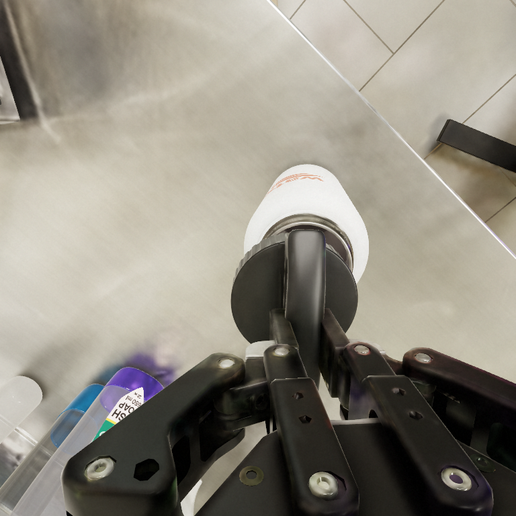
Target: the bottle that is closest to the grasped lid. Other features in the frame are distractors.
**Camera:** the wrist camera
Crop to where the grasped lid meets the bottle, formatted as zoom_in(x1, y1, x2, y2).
zoom_in(190, 150, 410, 370)
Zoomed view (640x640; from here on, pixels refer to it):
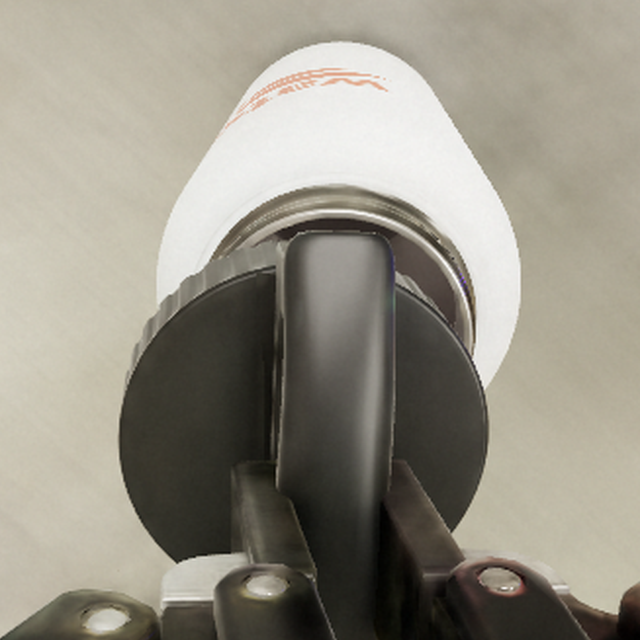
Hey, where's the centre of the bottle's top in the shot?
[333, 342]
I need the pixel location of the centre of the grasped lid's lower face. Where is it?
[293, 405]
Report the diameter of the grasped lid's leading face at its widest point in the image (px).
342
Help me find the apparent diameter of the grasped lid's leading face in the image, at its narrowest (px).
318
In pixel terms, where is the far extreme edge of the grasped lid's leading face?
[286, 559]
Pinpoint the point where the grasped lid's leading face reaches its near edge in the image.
[301, 237]
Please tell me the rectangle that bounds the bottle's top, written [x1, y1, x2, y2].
[197, 208, 472, 464]
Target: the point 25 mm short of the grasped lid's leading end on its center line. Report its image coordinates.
[306, 454]
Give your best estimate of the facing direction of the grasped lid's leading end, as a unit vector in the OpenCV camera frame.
[-0.01, -0.27, 0.96]
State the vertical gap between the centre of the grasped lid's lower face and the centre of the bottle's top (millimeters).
21.8
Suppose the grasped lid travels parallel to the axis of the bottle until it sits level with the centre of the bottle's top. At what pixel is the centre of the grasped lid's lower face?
[297, 366]
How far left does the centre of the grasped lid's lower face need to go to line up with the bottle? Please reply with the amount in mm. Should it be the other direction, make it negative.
-7.5
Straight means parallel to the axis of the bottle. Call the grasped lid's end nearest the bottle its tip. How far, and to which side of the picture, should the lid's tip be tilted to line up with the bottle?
7° to the right
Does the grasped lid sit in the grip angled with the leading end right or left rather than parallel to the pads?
right
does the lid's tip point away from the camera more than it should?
yes
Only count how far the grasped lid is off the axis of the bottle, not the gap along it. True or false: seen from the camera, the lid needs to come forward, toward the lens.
True
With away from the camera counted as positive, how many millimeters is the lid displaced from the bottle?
6.1 mm
